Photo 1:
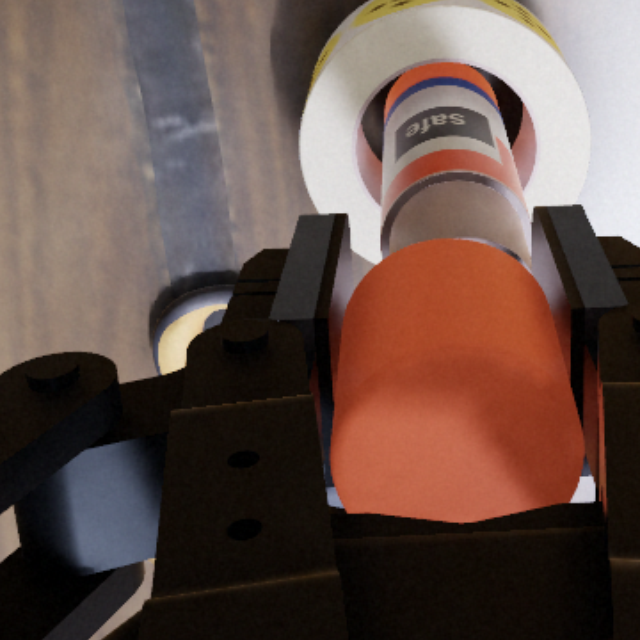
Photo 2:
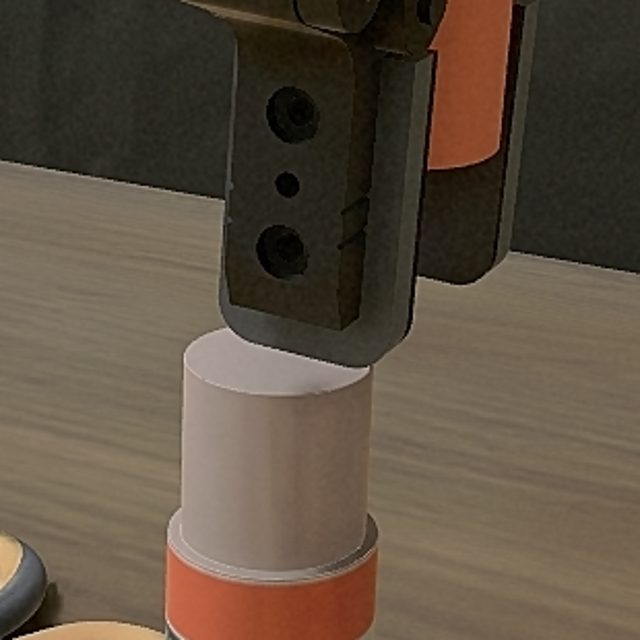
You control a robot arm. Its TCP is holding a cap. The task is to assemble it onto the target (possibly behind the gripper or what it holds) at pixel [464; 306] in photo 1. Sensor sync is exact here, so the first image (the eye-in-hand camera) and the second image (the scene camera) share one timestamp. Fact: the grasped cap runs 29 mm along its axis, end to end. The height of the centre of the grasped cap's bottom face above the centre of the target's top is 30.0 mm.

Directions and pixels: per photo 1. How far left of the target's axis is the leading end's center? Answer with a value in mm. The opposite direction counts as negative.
2.8
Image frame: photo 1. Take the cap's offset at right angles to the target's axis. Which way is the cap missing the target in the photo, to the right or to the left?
It's missing it to the left.
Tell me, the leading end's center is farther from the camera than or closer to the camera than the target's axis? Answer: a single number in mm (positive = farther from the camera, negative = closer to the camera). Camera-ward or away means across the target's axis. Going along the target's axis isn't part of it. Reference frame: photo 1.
-12.1
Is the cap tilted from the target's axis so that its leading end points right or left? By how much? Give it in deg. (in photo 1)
0°
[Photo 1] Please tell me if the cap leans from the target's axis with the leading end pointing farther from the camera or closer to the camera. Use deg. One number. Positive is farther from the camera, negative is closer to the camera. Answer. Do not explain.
2
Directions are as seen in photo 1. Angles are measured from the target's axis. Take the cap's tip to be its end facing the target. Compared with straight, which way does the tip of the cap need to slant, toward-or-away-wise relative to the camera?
Toward the camera
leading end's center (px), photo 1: (447, 335)
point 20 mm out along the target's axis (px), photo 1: (473, 373)
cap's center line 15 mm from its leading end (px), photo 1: (452, 396)
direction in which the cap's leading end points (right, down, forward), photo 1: [-0.05, -0.34, 0.94]
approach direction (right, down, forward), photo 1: [-0.06, -0.37, 0.93]
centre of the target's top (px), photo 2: (279, 357)
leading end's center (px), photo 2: (388, 135)
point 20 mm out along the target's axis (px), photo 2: (284, 205)
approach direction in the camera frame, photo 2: [-0.05, 0.96, 0.29]
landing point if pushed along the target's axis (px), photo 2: (377, 365)
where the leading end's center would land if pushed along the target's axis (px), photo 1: (439, 238)
